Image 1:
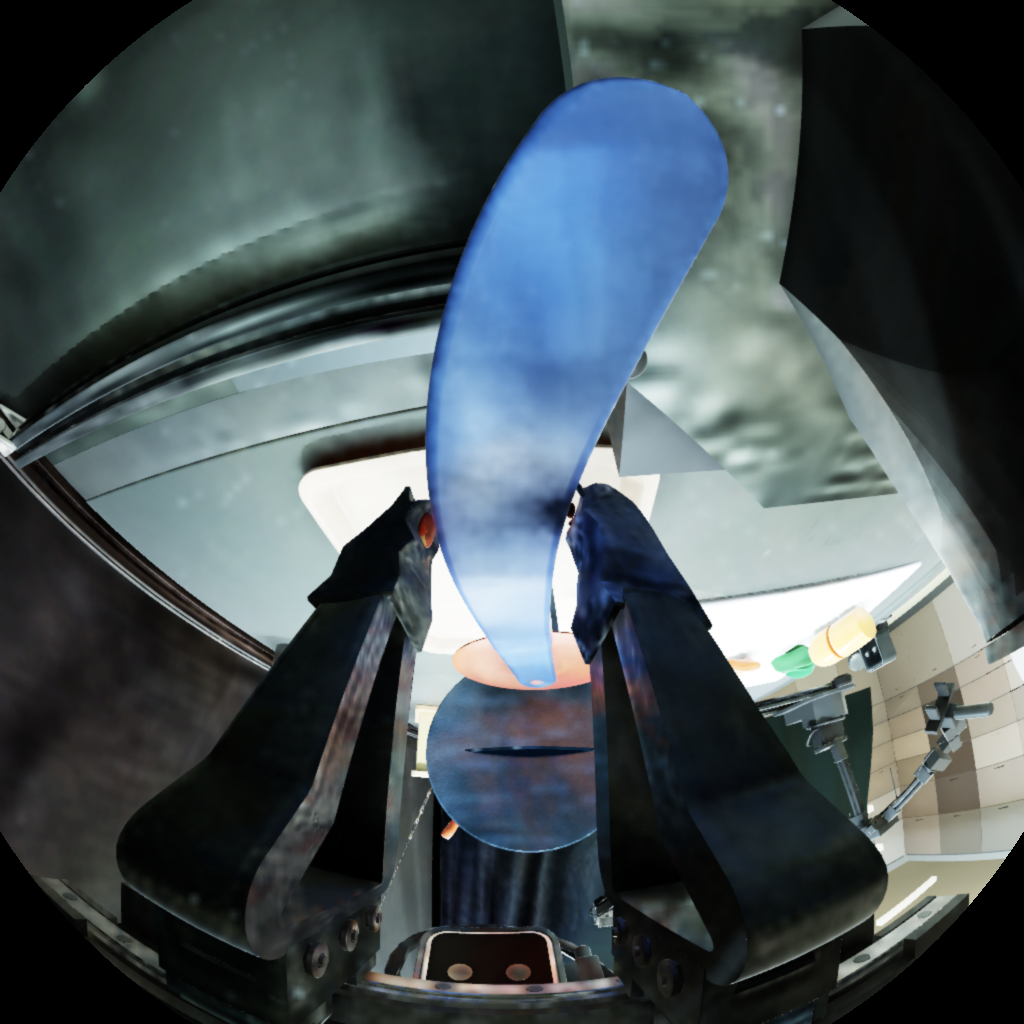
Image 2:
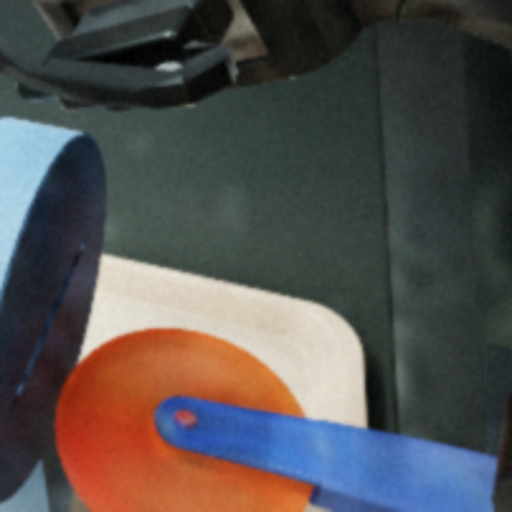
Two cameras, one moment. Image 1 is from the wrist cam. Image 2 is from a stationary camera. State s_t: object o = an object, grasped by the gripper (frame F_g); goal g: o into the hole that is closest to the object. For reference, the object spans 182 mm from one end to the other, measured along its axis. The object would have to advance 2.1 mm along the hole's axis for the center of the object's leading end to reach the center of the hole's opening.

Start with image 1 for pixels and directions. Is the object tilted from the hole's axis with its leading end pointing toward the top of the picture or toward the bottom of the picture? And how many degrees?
Down, 4°
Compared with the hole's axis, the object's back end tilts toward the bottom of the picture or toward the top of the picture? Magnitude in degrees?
Up, 4°
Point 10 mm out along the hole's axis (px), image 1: [531, 749]
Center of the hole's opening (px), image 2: [52, 315]
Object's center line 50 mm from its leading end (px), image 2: [268, 467]
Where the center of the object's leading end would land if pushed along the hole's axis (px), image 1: [535, 690]
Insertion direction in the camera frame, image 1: [0.04, 0.61, 0.79]
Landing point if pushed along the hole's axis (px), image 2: [54, 386]
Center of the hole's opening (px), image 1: [531, 751]
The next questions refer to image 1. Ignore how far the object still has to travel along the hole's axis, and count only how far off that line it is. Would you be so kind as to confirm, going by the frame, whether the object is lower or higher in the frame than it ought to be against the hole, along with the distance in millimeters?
Higher, 26.5 mm
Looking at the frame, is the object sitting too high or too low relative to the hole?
Too high
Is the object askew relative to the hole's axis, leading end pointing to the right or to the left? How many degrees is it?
Left, 1°
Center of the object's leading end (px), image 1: [535, 689]
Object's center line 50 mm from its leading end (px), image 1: [538, 642]
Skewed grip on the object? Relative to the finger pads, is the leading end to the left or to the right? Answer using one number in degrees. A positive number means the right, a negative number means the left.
3
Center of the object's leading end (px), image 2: [62, 389]
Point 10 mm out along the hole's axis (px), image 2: [93, 327]
